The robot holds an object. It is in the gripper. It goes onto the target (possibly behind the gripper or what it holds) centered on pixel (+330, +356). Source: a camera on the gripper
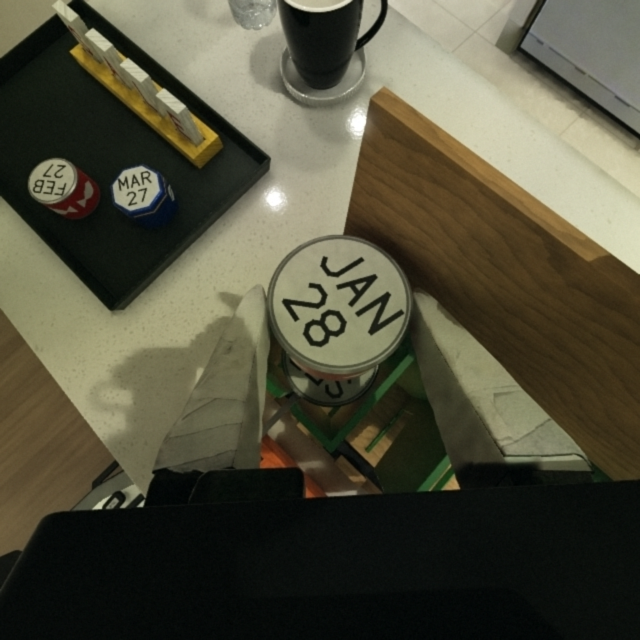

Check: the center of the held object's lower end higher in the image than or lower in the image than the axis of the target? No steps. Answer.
higher

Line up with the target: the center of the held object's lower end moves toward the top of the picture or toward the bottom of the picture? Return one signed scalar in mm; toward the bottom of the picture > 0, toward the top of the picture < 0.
+14.2

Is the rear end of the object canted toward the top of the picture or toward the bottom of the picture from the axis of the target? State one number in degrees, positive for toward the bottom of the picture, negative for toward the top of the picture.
-5
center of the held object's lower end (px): (336, 323)
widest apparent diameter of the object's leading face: 113 px
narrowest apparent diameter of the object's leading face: 109 px
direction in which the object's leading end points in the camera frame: [0.01, 0.26, 0.97]
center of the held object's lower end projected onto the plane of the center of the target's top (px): (335, 329)
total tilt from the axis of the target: 5°
